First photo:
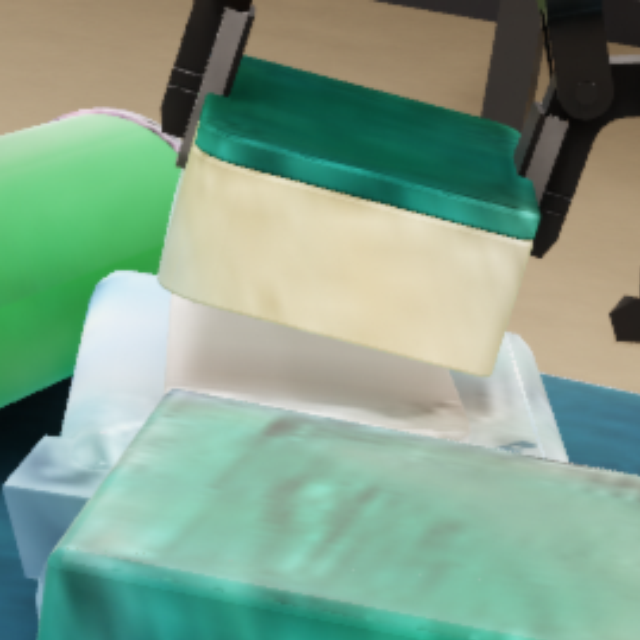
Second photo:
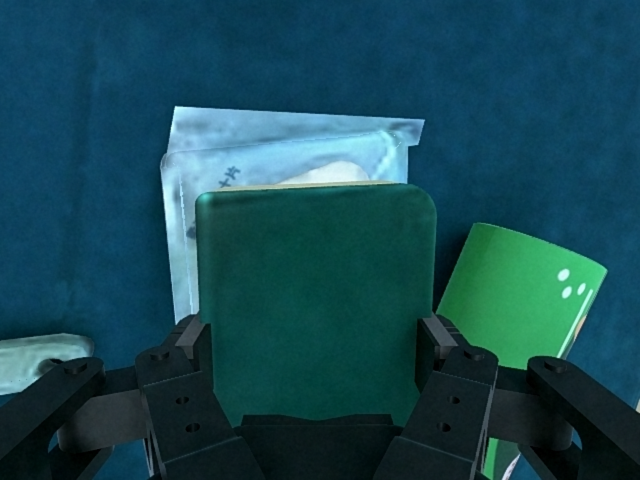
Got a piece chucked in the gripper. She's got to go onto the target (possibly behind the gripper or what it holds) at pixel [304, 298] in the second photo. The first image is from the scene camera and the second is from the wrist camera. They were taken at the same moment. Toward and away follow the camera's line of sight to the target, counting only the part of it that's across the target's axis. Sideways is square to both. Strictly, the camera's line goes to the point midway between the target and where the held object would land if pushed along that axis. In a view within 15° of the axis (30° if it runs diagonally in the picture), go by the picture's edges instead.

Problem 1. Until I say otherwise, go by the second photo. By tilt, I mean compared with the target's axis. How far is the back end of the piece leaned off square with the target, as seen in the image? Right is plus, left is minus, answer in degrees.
-7°
